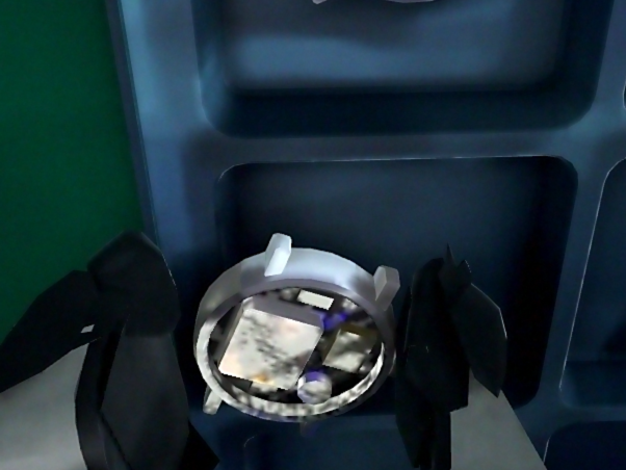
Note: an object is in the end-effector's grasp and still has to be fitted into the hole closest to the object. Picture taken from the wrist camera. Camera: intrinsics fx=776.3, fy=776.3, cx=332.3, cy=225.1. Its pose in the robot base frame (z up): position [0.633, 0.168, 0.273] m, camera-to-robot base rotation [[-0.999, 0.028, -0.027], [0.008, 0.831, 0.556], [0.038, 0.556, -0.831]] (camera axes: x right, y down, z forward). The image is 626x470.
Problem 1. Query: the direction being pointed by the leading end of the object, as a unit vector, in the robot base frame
[0.00, -0.02, -1.00]
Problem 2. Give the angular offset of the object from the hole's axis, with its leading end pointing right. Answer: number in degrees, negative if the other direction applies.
0
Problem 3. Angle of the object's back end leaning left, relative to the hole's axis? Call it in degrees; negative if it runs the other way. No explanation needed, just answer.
0
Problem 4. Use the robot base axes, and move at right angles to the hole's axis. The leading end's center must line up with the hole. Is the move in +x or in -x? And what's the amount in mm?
-x, 18 mm
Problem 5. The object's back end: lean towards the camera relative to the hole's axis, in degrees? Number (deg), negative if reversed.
-1
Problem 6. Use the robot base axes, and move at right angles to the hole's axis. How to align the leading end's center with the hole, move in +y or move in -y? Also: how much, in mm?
-y, 2 mm
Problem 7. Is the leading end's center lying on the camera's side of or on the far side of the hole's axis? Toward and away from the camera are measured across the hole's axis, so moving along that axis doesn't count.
far side
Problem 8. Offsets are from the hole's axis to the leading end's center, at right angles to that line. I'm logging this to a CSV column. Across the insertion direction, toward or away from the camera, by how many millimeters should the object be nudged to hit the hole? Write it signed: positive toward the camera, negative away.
1
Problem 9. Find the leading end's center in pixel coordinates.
(296, 319)
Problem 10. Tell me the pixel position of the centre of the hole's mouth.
(391, 301)
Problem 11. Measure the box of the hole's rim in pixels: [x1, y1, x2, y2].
[211, 155, 581, 418]
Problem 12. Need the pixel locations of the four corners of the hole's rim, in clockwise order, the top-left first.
(211, 164), (581, 155), (532, 408), (238, 418)
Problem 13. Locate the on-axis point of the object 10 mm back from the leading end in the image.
(296, 357)
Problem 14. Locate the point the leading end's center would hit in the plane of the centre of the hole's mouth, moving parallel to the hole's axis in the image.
(296, 313)
